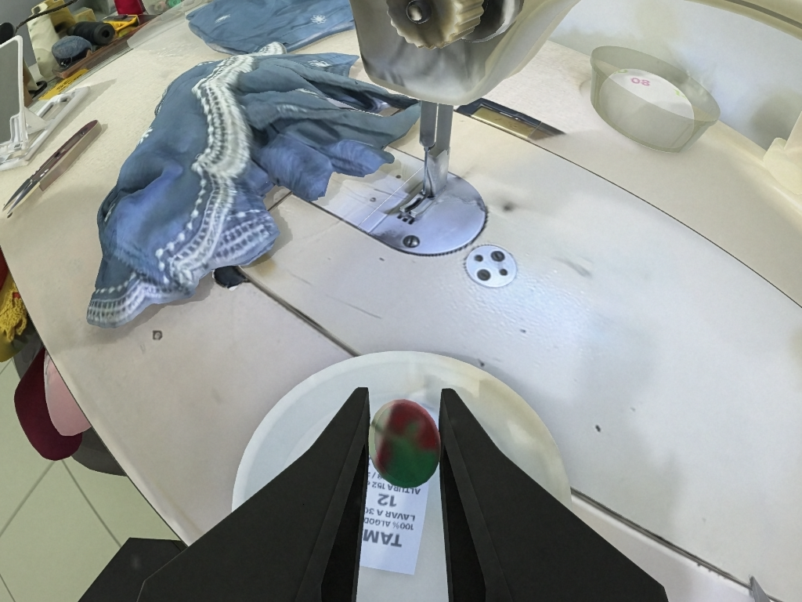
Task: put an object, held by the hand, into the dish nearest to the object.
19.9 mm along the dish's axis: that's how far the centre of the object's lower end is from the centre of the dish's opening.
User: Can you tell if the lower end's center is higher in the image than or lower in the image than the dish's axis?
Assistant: Higher

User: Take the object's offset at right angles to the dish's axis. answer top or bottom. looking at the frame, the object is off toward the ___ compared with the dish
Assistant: top

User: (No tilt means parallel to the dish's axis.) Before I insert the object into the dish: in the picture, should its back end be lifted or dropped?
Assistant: Lifted

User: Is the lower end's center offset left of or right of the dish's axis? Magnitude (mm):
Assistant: Right, 0.2 mm

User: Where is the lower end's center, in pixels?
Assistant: [403, 445]

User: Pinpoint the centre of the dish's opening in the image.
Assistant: [402, 509]

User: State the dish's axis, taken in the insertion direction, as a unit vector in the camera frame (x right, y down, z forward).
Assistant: [0.00, 0.54, 0.84]

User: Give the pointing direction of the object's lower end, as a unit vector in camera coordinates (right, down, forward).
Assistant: [0.01, 0.43, 0.90]

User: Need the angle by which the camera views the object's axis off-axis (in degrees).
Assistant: 6 degrees

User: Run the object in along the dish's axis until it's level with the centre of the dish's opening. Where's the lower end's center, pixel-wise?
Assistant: [403, 458]

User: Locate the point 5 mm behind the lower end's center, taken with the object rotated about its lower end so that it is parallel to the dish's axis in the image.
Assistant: [404, 441]
